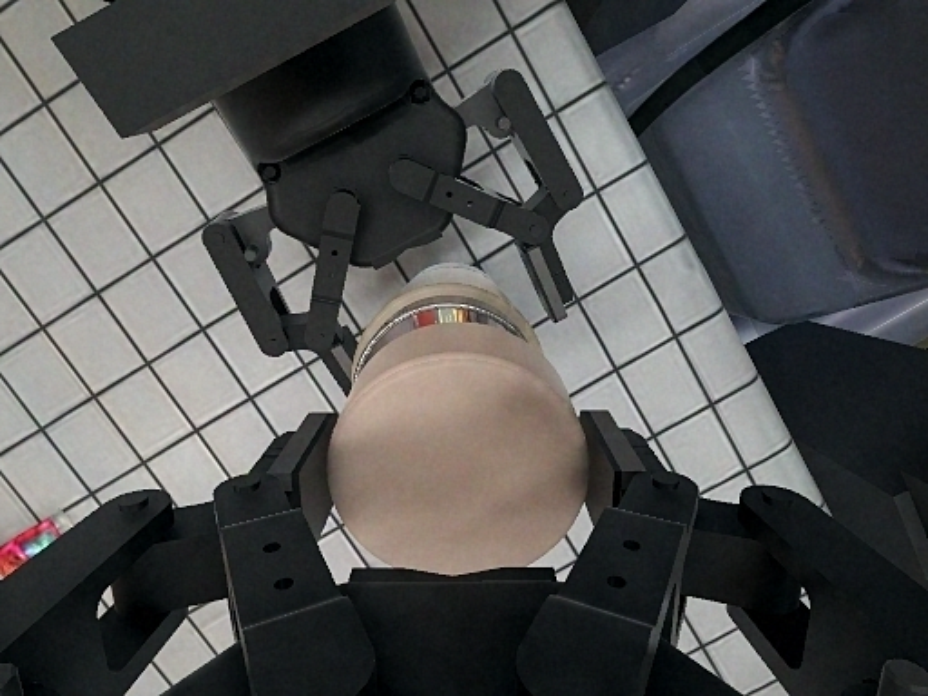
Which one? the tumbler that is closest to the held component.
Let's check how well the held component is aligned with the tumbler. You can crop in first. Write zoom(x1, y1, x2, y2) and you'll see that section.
zoom(260, 160, 730, 630)
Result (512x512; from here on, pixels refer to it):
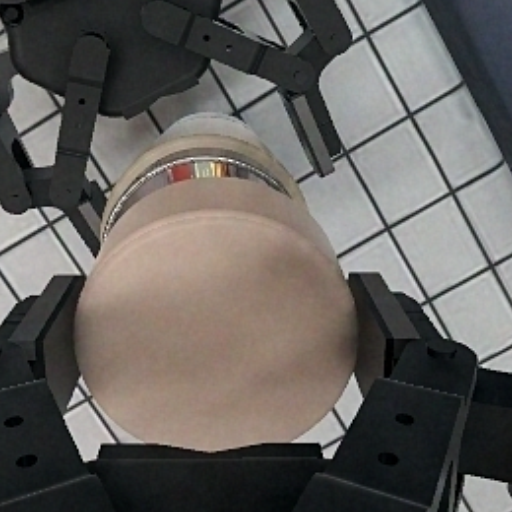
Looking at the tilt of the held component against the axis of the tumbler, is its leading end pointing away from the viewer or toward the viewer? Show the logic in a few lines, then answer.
If it were straight, the held component would be seen about 19° from end-on
It's seen about 28° from end-on
Its tail end leans 28 - 19 = 9° away from the viewer, so its leading end points toward the viewer
So: Toward
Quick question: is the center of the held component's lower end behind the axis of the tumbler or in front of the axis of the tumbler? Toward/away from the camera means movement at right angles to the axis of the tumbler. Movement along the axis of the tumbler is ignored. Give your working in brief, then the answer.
Leading end at (217, 293), tumbler at (205, 259)
Gap along the axis ≈ 7.8 mm
Pushed straight on, it lands at (217, 284)
Its miss has a component of 24.3 px away from the viewer
Scale that way ≈ 3.58 px/mm
Offset = 24.3 / 3.58 = 6.8 mm
So: Behind
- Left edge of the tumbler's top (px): (98, 258)
